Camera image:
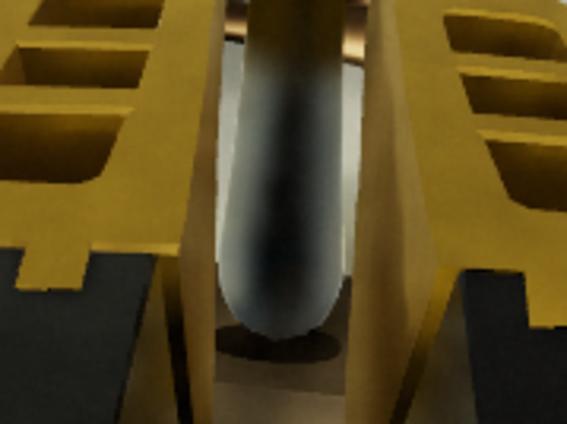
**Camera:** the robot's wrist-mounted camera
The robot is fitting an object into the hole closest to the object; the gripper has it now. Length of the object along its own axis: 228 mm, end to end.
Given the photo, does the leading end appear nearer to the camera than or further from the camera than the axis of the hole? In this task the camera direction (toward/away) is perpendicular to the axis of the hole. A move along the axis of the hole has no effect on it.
Nearer
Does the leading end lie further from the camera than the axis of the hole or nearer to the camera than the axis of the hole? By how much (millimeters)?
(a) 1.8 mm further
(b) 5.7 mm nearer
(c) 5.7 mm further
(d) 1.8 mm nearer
d
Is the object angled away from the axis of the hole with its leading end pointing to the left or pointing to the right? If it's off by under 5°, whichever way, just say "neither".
neither
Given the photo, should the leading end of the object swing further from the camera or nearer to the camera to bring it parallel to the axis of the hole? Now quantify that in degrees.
2° nearer
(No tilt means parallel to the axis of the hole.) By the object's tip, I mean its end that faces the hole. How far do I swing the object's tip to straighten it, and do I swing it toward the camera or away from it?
2°, toward the camera
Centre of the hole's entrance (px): (275, 343)
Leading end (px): (277, 329)
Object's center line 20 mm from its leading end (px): (284, 230)
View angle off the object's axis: 40°
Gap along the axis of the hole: 5.1 mm
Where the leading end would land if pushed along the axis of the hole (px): (275, 352)
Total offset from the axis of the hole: 1.8 mm
